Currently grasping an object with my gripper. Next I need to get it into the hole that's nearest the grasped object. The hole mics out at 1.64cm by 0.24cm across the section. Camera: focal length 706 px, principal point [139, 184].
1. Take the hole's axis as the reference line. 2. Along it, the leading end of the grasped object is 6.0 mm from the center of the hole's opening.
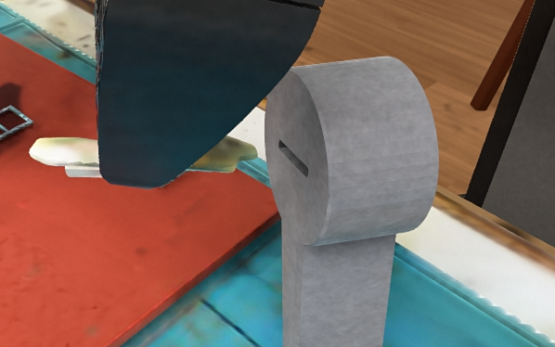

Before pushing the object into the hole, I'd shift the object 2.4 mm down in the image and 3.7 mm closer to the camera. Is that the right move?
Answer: No. Tilt the object's tail end 5.3° down in the image and 3.9° farther from the camera, pivoting on its leading end. Turn it 7.8° counterclockwise, as seen from its tail end. Then make that move, and guide it straight in.
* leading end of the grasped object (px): [256, 150]
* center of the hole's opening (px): [292, 158]
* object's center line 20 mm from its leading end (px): [160, 153]
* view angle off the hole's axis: 70.6°
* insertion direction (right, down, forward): [0.98, -0.13, 0.12]
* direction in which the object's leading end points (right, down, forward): [0.98, -0.04, 0.19]
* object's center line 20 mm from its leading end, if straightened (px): [160, 163]
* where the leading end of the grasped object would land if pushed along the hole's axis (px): [285, 147]
